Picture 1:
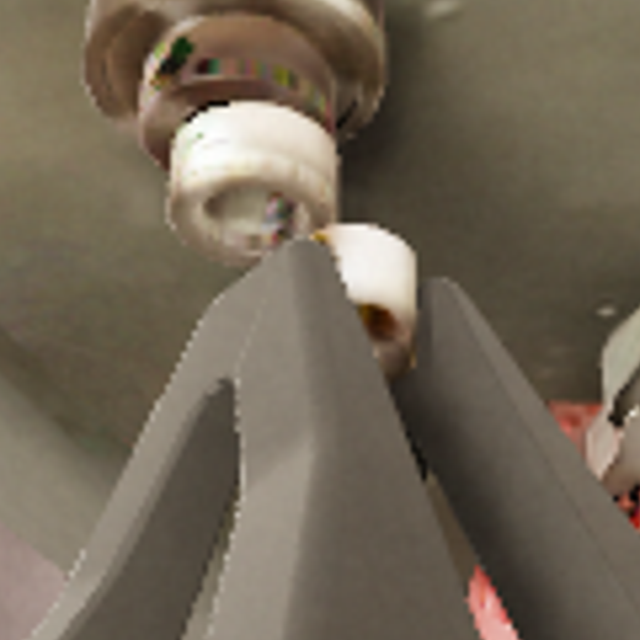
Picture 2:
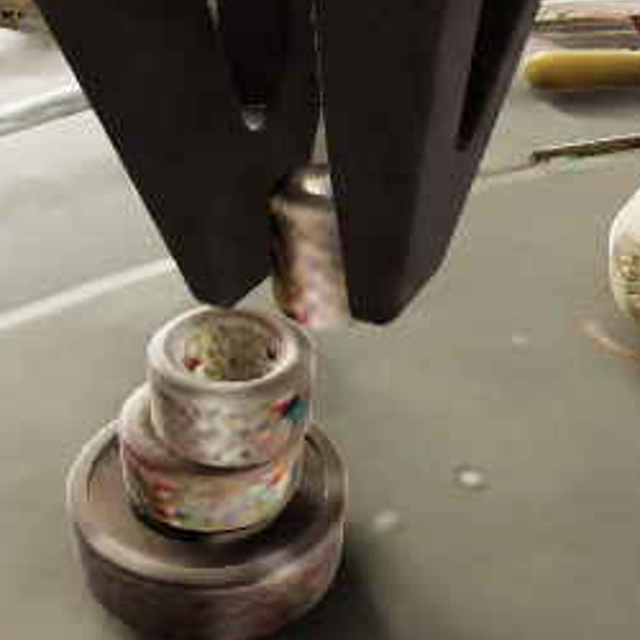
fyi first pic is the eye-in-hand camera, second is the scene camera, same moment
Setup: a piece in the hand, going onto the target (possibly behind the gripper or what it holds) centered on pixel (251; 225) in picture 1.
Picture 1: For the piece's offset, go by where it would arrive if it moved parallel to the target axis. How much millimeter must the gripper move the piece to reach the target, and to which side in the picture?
9.5 mm to the left
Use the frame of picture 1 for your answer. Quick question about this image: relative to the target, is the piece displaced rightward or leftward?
It's displaced rightward.
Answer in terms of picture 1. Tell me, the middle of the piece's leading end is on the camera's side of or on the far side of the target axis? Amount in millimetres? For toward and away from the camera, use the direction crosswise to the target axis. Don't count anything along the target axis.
0.6 mm to the camera's side
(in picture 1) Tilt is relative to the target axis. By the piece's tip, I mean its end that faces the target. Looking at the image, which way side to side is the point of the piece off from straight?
Right
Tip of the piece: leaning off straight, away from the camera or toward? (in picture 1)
Away
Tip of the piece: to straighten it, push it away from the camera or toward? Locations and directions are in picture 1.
Toward
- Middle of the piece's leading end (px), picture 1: (354, 257)
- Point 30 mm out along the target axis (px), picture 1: (236, 511)
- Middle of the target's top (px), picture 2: (230, 345)
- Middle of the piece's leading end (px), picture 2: (331, 301)
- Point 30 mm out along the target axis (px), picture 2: (229, 34)
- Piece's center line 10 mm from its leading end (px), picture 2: (331, 205)
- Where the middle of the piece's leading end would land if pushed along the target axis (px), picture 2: (329, 333)
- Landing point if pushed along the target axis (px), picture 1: (354, 225)
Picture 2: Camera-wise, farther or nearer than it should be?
Farther
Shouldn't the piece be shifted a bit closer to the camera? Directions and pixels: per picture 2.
Yes
